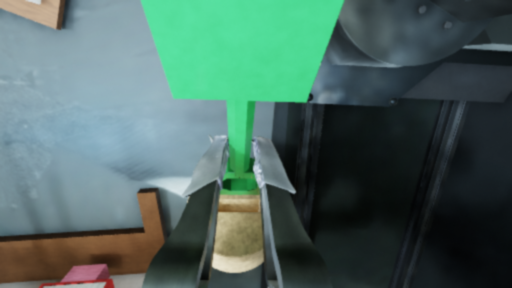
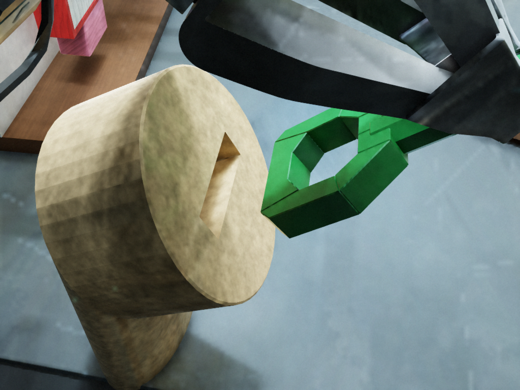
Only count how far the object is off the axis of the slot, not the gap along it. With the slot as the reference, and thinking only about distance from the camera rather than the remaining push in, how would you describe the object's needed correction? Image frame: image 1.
Closer to the camera
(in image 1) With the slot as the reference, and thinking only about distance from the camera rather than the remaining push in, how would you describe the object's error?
Further from the camera than the target
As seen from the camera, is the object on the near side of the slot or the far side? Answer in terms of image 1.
far
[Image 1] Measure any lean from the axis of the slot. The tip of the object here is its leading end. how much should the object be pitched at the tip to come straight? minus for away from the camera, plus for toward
+11°
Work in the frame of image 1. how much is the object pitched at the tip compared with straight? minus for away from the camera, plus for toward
-11°
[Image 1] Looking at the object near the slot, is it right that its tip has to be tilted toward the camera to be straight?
Yes
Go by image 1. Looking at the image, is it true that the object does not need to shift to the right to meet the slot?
Yes
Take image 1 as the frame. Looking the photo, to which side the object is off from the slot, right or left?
Right
